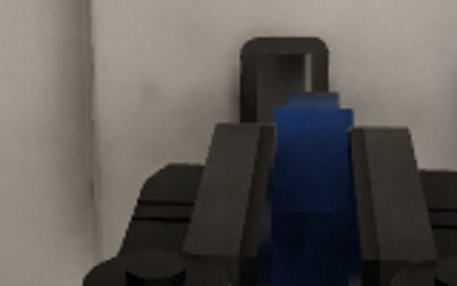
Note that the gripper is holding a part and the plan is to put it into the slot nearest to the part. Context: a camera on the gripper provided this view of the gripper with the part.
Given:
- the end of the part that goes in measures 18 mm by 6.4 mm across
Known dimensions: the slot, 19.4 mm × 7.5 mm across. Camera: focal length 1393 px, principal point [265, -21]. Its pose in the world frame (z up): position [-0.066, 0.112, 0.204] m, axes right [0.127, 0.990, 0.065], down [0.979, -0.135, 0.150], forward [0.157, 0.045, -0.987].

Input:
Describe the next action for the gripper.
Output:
Tilt the part's back end 7.5° right and 3.8° to the near side, pivoting on its leading end. Move the part 0.0019 m left and 0.0026 m to the near side. Then guide it straight in.
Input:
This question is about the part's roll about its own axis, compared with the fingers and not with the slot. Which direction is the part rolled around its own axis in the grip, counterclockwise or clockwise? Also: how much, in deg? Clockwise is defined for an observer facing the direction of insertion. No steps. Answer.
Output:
0.0°
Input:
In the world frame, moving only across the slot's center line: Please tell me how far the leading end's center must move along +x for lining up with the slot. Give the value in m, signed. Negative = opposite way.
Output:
-0.0022
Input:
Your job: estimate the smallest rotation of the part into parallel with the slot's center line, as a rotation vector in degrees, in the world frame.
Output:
[-7, -5, 0]
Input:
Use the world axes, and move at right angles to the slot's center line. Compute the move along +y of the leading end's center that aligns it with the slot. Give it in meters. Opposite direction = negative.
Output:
-0.0024
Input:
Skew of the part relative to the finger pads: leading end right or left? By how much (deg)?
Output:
Left, 0.3°
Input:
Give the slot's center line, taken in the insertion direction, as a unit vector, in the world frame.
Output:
[0.00, 0.00, -1.00]
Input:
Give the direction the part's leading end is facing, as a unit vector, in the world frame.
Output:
[-0.09, 0.12, -0.99]
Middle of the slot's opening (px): [284, 125]
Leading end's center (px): [311, 159]
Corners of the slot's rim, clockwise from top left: [255, 53], [313, 52], [313, 195], [257, 197]
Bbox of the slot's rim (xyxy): [255, 52, 313, 197]
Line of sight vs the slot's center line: 15.3°
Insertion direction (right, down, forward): [-0.07, -0.15, 0.99]
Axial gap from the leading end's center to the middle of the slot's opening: 0.0096 m
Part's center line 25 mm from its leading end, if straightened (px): [334, 223]
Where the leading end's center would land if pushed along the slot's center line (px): [304, 139]
